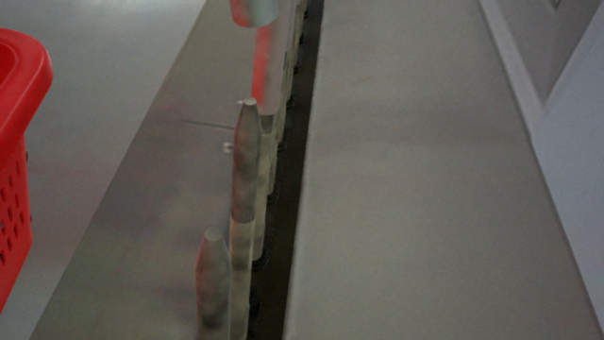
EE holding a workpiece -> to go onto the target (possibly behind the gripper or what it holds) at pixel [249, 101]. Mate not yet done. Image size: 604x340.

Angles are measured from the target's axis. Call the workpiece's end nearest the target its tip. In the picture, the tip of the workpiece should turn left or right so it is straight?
left
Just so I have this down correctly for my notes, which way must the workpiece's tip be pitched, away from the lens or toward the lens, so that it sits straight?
Toward
